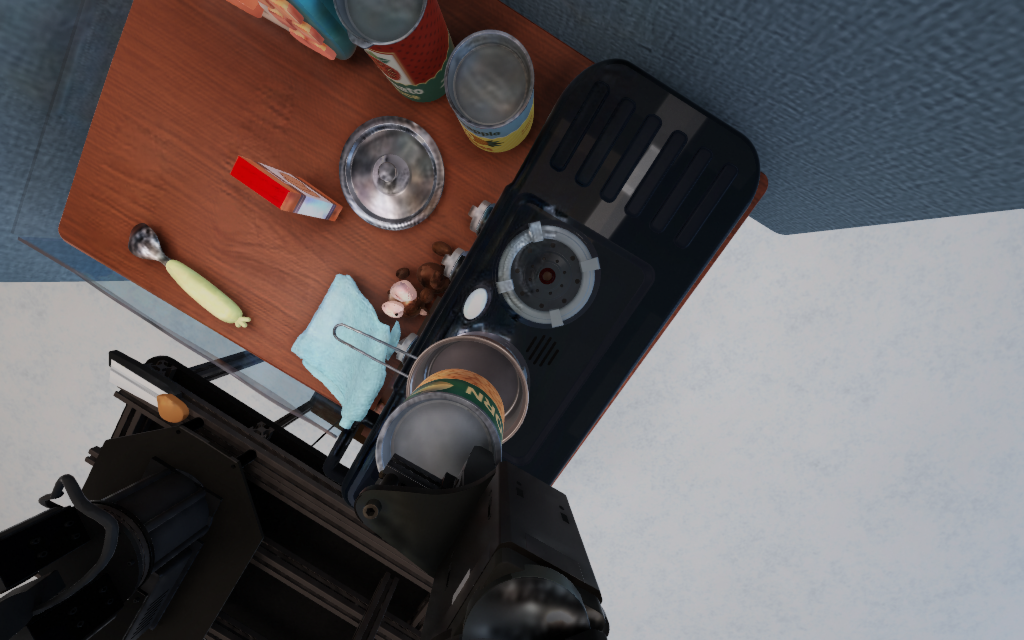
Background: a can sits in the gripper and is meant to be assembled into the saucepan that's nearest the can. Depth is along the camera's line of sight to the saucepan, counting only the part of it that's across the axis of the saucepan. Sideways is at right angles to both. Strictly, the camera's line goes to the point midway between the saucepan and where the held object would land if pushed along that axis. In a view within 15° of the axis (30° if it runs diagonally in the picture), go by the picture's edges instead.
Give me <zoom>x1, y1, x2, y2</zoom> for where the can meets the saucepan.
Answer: <zoom>320, 300, 550, 530</zoom>
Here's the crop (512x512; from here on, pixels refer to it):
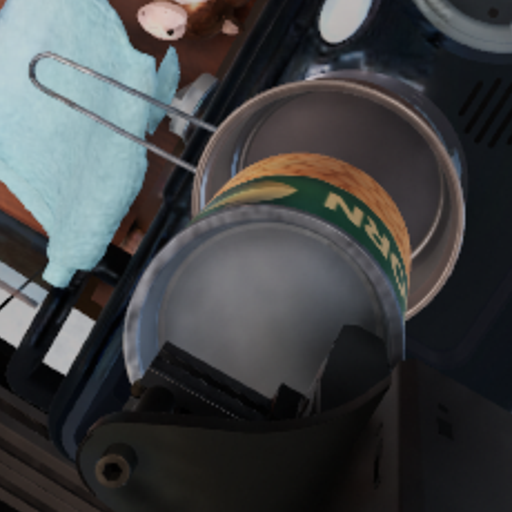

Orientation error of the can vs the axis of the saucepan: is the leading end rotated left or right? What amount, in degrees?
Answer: Left, 1°

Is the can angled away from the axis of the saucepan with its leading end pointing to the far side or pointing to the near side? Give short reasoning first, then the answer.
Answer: If it were straight, the can would be seen about 28° from end-on
It's seen about 24° from end-on
Its tail end leans 28 - 24 = 4° to the near side, so its leading end points to the far side
Final answer: Far side
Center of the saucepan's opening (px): (326, 215)
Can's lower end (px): (304, 256)
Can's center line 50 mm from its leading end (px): (268, 334)
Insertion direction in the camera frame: [0.07, -0.17, 0.98]
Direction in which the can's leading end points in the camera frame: [0.01, -0.10, 0.99]
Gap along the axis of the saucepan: 31.9 mm
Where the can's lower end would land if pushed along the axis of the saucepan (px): (325, 215)
